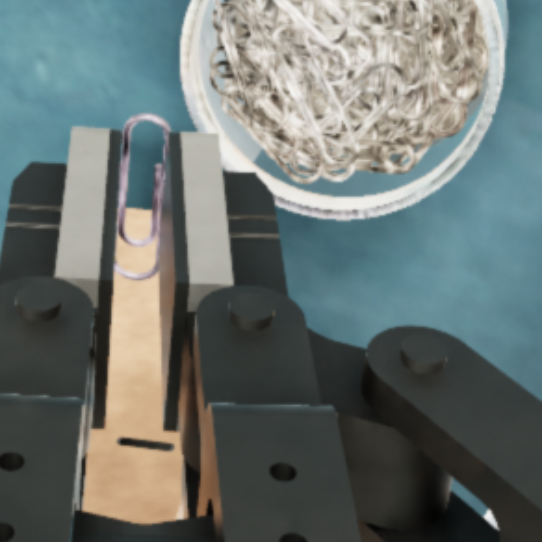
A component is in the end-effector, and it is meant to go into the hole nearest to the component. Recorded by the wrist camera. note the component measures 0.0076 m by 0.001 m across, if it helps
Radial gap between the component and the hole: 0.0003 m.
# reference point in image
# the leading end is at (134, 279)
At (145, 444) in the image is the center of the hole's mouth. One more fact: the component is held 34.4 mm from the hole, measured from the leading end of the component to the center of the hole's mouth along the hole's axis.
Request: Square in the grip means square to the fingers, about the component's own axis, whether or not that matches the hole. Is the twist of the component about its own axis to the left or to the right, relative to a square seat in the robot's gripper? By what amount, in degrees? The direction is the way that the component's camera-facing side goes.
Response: Left, 8.2°
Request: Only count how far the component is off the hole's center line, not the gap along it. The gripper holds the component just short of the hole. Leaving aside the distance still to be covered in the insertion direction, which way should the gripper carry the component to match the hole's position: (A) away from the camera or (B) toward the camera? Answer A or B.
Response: A
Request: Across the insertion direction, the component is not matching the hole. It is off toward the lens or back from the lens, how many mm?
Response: Toward the lens, 3.2 mm.
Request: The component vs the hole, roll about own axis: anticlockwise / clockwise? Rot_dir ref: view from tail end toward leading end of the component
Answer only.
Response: Anticlockwise
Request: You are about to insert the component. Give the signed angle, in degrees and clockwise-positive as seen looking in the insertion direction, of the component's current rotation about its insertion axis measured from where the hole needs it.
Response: -4.8°
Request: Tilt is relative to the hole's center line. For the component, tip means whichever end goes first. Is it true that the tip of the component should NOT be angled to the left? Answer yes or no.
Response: yes
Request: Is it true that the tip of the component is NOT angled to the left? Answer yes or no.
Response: no
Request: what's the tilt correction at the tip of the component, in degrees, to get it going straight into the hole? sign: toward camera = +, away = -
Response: +4.8°
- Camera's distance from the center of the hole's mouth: 25.3 cm
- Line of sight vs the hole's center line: 47.4°
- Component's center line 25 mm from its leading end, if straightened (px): (124, 129)
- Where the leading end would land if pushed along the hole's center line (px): (145, 458)
